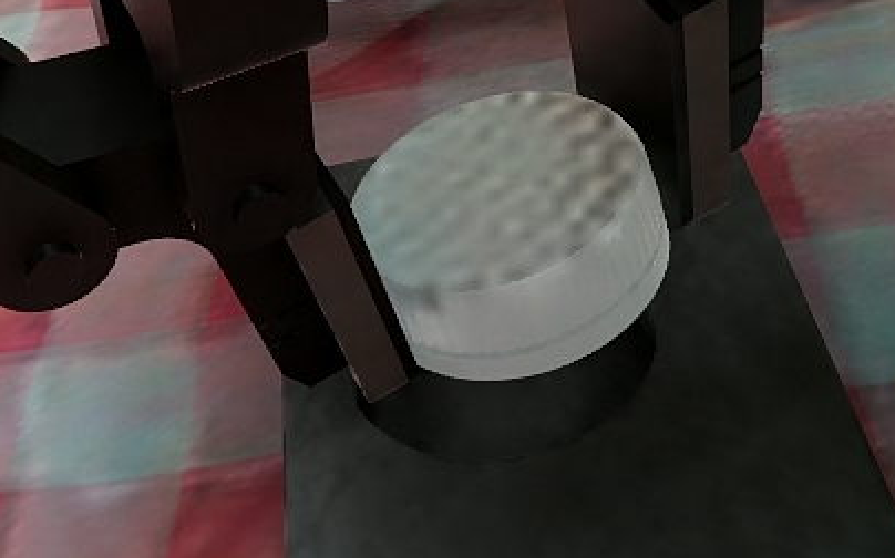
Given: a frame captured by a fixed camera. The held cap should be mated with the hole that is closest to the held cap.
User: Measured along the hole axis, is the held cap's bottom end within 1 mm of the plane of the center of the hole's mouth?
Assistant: no
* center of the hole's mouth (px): (496, 339)
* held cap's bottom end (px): (518, 267)

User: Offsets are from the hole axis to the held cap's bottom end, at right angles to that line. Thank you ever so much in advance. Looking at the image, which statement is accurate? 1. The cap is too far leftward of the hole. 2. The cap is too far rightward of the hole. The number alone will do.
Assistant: 2

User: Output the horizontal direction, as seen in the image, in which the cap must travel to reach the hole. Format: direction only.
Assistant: left

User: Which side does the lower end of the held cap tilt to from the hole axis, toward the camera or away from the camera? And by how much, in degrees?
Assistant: away, 1°
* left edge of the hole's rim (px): (344, 367)

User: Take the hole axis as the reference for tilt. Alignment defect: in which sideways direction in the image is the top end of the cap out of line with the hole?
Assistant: Left
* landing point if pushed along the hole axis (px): (534, 353)
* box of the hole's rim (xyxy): [344, 237, 656, 460]
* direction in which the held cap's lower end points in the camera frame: [0.34, 0.70, 0.63]

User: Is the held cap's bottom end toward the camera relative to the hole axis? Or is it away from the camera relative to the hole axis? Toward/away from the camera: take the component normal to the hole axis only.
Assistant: toward
